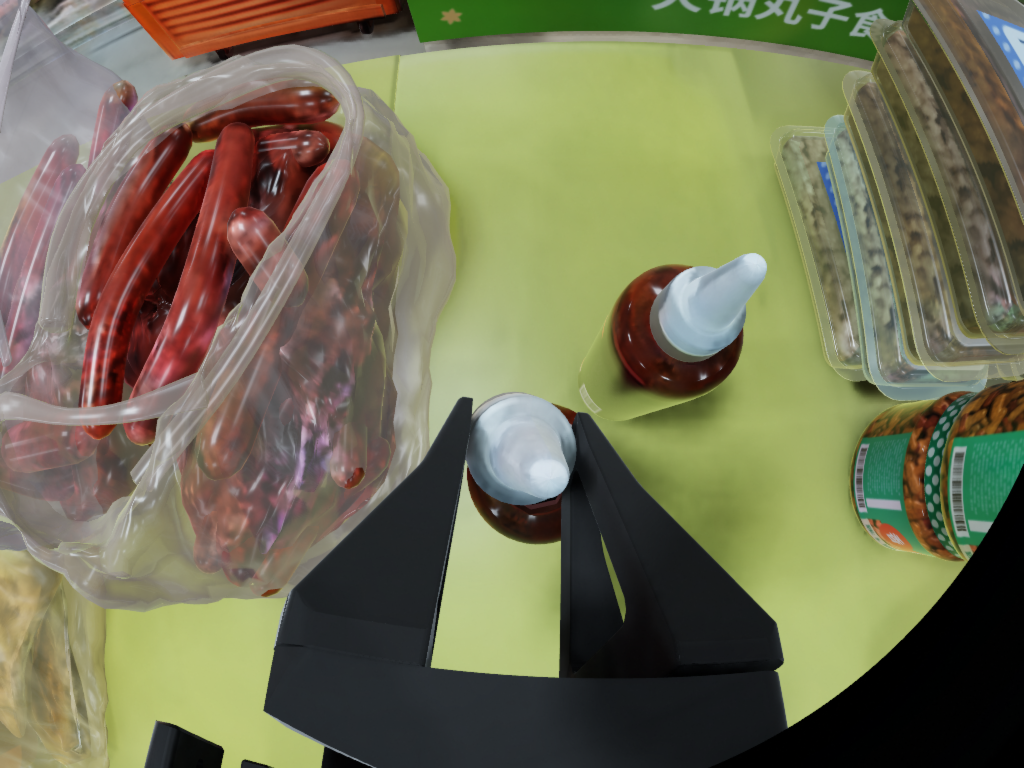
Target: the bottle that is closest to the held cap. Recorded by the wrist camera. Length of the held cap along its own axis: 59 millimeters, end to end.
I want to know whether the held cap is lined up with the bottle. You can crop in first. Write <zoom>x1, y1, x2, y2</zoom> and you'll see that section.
<zoom>390, 300, 650, 560</zoom>
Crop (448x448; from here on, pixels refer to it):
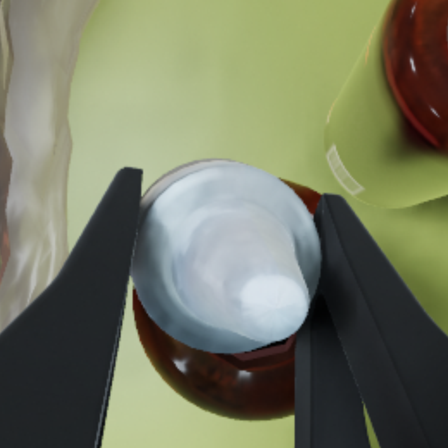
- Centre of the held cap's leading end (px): (213,245)
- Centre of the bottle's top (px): (253,302)
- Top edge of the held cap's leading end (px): (214,158)
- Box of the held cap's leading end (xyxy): [126, 158, 298, 330]
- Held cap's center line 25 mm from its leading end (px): (233,266)
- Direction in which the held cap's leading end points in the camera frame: [-0.10, 0.00, 0.99]
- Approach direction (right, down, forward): [0.06, 0.15, 0.99]
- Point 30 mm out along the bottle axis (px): (249,307)
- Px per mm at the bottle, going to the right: 6.0
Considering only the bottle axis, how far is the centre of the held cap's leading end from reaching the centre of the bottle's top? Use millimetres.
Unclear when looking along the axis: about 0 to 15 mm. A side view would settle it.
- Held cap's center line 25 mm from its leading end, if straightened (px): (201,237)
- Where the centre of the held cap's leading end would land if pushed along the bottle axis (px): (215,247)
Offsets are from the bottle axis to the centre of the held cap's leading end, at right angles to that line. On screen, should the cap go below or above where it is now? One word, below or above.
below
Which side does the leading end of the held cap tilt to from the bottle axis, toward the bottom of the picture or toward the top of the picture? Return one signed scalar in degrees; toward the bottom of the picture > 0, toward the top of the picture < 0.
-8.7
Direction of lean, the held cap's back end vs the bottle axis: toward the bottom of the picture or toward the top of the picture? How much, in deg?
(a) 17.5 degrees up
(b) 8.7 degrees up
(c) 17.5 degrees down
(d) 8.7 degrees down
d
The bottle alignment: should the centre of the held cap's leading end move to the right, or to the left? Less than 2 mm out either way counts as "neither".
Right
